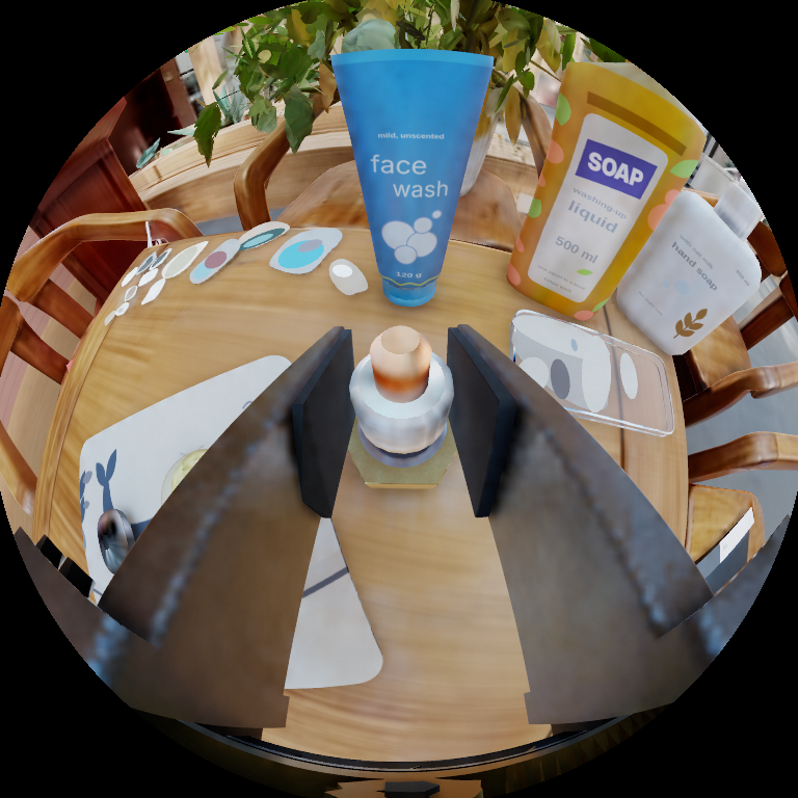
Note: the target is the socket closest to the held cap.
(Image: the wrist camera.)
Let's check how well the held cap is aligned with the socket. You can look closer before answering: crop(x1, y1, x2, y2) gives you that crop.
crop(260, 250, 510, 500)
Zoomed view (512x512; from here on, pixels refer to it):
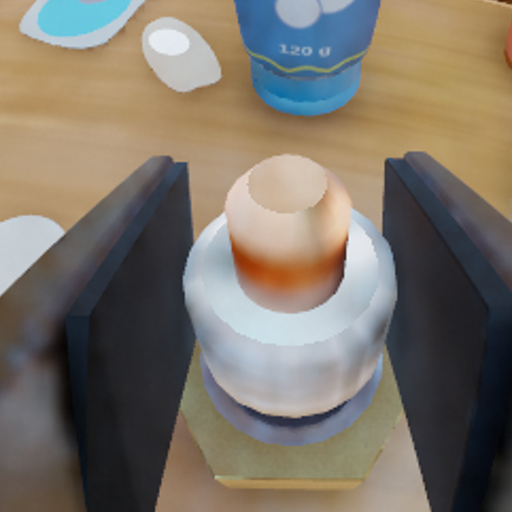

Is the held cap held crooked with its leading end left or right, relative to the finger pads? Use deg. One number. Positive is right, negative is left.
1

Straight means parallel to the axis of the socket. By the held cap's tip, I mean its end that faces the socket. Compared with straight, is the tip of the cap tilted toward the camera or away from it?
The tip is tilted 9° toward the camera.
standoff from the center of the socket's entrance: 0.0312 m
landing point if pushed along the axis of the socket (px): (293, 377)

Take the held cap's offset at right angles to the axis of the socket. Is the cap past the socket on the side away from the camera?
No

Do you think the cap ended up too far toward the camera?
Yes
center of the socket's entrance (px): (291, 354)
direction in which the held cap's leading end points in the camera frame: [0.03, 0.51, 0.86]
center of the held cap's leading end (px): (292, 329)
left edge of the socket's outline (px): (217, 356)
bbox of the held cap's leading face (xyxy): [201, 254, 383, 417]
